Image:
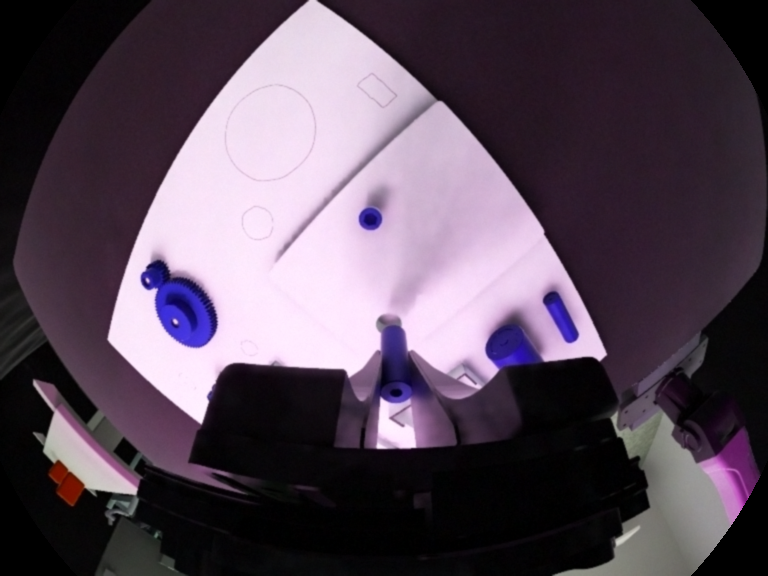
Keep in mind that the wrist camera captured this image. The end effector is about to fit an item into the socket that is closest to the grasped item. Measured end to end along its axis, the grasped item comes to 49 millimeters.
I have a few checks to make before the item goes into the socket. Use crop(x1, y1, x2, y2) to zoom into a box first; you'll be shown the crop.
crop(310, 260, 450, 400)
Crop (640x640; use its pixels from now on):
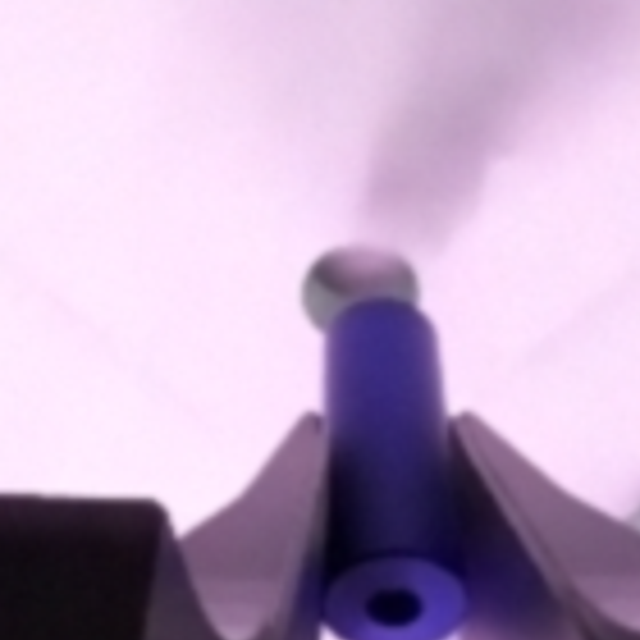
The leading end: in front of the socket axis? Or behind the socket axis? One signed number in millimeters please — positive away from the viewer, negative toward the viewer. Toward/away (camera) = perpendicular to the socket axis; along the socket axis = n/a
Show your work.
Leading end at (380, 345), socket at (360, 295)
Gap along the axis ≈ 18.1 mm
Pushed straight in, it lands at (377, 277)
Its miss has a component of 17.3 px toward the viewer
Scale that way ≈ 5.92 px/mm
Offset = 17.3 / 5.92 = 2.9 mm
Final answer: -2.9
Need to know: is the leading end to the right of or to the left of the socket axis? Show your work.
Leading end at (380, 345), socket at (360, 295)
Gap along the axis ≈ 18.1 mm
Pushed straight in, it lands at (377, 277)
Its miss has a component of 17.6 px to the right
Scale that way ≈ 6.9 px/mm
Offset = 17.6 / 6.9 = 2.6 mm
Final answer: Right
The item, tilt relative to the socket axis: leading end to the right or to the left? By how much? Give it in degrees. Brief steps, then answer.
Leading end at (380, 345)
30 mm back along its center line: (388, 490)
If it were straight, that would be at (387, 489)
The difference has a component of 1.3 px to the right
At about 8.8 px/mm, that's 1.3 / 8.8 = 0.1 mm
Its tail end leans asin(0.1 / 30) = 0° that way
Final answer: 0 degrees
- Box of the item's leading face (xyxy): [322, 296, 439, 393]
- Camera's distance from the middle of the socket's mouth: 19.4 cm
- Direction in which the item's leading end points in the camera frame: [0.00, -0.41, 0.91]
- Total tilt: 1 degree
